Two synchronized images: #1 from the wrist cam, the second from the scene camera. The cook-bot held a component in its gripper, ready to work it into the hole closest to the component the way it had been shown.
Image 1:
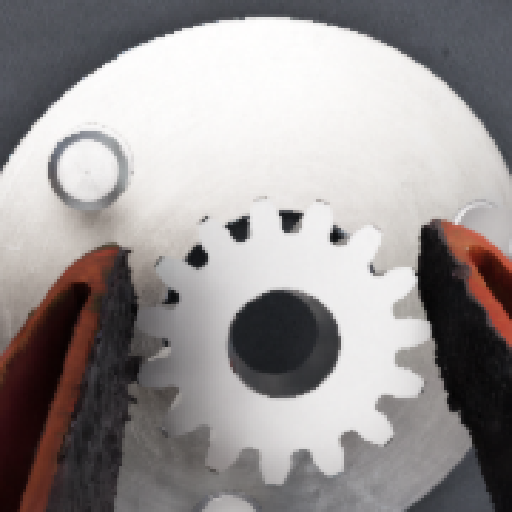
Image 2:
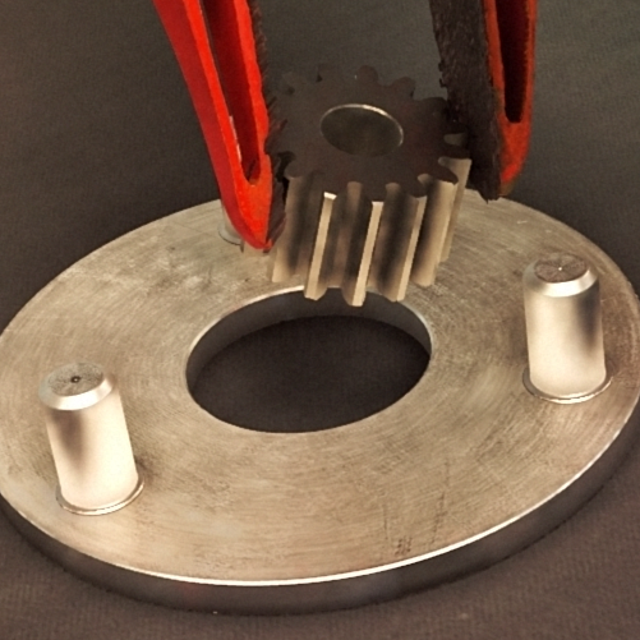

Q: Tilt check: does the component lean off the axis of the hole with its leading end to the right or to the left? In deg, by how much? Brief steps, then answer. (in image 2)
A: Leading end at (340, 233)
20 mm back along its center line: (356, 152)
If it were straight, that would be at (328, 144)
The difference has a component of 27.0 px to the right
At about 5.31 px/mm, that's 27.0 / 5.31 = 5.1 mm
Its tail end leans asin(5.1 / 20) = 15° that way, so its leading end points to the left
=> Left, 15 deg
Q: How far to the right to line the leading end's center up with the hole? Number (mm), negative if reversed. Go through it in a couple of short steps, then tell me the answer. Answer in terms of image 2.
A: Leading end at (340, 233), hole at (307, 355)
Gap along the axis ≈ 30.2 mm
Pushed straight in, it lands at (358, 359)
Its miss has a component of 49.4 px to the right
Scale that way ≈ 4.94 px/mm
Offset = 49.4 / 4.94 = 10.0 mm
=> -10.0
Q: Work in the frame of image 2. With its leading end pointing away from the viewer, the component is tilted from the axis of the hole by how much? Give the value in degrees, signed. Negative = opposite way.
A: 9
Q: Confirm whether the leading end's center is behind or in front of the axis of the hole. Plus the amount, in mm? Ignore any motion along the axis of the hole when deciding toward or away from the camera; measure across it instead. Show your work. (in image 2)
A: Image 2: leading end at (340, 233), hole at (307, 355)
Image 1: leading end at (274, 332), hole at (276, 321)
Let g be the gap along the axis, d the offset away from image 2's camera, and s the offset to the right in image 2
s ≈ 10.0 mm
In image 2 it looks 22.4 mm out along the axis: 0.82 g + 0.58 d - 0.01 s = 22.4
In image 1 it looks -1.6 mm across the axis (right is positive): -0.87 d - 0.5 s = -1.6
Solving: g = 30.2 mm, d = -3.9 mm
=> In front, 3.9 mm
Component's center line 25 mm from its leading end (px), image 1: (283, 343)
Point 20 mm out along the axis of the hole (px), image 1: (301, 348)
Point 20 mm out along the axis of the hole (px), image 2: (294, 273)
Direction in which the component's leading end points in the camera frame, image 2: [-0.15, 0.73, 0.66]
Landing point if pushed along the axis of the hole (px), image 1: (240, 293)
